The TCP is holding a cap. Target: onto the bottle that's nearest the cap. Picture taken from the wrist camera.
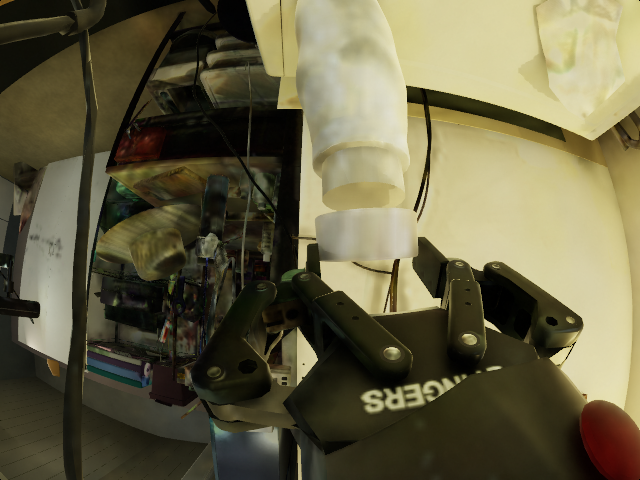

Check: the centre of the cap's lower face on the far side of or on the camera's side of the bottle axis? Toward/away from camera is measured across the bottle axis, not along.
Camera's side
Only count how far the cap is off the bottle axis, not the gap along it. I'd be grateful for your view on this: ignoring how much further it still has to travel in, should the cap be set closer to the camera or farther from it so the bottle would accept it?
farther
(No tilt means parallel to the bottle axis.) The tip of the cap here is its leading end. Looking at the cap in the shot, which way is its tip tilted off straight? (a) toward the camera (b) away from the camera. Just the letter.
a
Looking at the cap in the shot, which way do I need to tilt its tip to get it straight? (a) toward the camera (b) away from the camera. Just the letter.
b
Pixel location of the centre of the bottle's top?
[364, 199]
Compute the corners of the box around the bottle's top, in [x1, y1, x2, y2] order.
[322, 181, 405, 213]
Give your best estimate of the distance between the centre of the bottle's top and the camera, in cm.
18.3 cm
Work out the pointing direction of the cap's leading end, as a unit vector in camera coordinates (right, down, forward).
[-0.05, -1.00, 0.04]
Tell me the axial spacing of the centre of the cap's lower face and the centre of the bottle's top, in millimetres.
14.5 mm
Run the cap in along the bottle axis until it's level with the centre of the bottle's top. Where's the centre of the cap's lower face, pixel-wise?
[364, 193]
